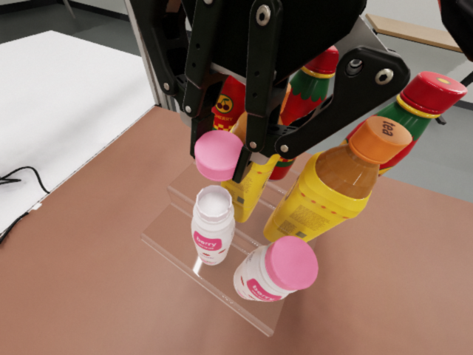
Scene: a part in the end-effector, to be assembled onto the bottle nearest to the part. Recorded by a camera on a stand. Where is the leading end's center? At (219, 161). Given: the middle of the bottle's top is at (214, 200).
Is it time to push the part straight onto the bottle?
No. Tilt the part's upper end 7 deg to the far side, pivoting on its leading end. Move the part 3.2 mm left and 21.6 mm to the near side. Then guide it straight on.
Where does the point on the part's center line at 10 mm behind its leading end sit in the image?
(219, 155)
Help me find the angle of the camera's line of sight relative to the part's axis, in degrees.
33
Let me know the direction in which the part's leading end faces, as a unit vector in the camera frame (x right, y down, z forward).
[-0.11, 0.47, 0.88]
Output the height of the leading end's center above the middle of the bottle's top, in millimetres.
30.6
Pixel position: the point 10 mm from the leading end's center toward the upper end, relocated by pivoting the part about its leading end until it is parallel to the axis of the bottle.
(219, 153)
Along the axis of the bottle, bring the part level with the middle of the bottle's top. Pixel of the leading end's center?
(218, 181)
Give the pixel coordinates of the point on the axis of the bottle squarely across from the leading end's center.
(214, 182)
